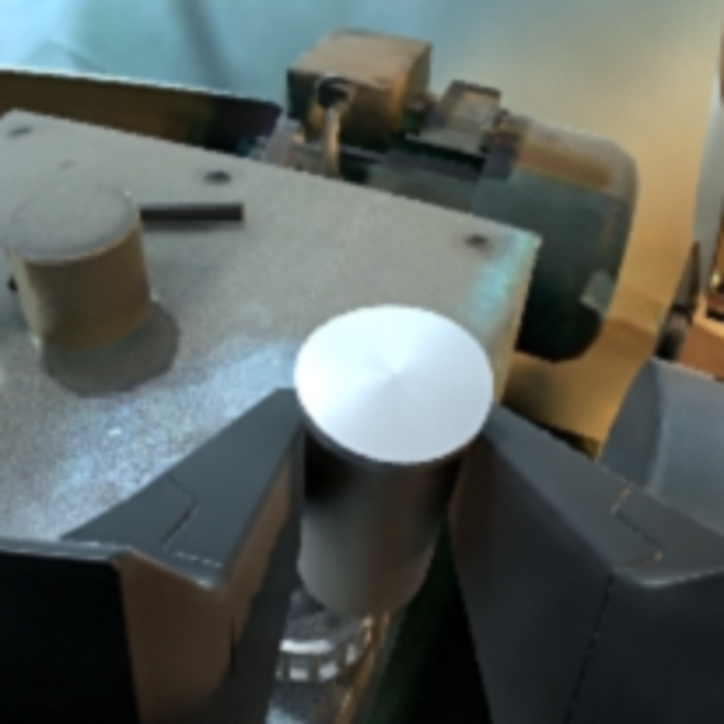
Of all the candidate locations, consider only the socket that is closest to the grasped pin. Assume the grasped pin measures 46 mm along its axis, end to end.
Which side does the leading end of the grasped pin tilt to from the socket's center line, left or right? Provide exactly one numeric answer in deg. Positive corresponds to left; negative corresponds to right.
1.5
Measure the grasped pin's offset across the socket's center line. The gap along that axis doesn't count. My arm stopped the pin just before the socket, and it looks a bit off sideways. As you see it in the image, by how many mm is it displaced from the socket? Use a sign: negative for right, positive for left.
-9.3 mm
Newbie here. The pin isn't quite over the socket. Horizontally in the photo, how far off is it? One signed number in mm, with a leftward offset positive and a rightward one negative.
-9.3 mm
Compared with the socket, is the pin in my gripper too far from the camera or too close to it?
It's too close to the camera.
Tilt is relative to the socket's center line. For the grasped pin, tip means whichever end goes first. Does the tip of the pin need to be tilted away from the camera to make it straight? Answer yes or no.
no
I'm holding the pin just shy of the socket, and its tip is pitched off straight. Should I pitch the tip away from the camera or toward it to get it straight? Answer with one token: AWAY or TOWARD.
TOWARD
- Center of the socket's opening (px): (302, 588)
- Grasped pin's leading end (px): (362, 560)
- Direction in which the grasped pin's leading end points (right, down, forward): [-0.03, 0.66, 0.75]
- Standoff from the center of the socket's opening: 12.2 mm
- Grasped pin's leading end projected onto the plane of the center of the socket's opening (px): (358, 597)
